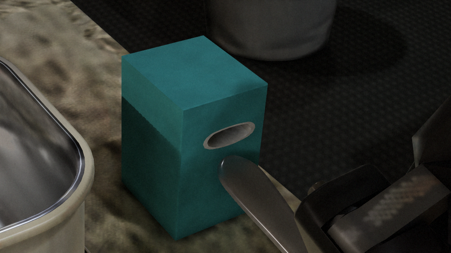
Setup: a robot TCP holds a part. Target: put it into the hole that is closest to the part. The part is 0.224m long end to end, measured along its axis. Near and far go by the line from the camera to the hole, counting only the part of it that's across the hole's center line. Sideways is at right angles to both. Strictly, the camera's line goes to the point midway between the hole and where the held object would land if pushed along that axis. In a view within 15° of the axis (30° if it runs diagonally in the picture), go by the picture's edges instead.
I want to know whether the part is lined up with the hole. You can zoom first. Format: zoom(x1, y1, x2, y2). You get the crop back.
zoom(150, 43, 360, 253)
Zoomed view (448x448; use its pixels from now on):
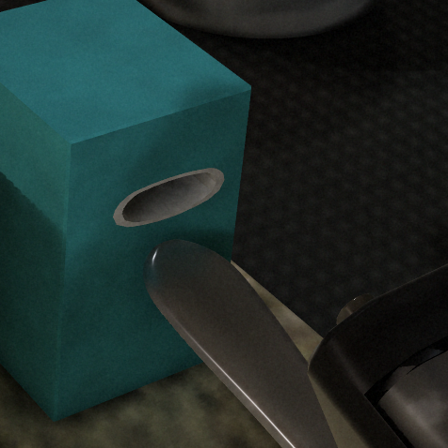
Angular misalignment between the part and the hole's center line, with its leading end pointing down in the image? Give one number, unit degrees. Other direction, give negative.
-8.7
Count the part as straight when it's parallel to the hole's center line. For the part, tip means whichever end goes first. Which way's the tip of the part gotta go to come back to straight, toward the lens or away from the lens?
Away
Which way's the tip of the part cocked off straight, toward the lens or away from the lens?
Toward
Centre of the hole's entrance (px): (169, 197)
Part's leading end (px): (162, 244)
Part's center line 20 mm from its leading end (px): (220, 319)
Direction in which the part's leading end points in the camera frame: [-0.53, -0.66, 0.54]
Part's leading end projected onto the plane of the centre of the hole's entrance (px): (147, 231)
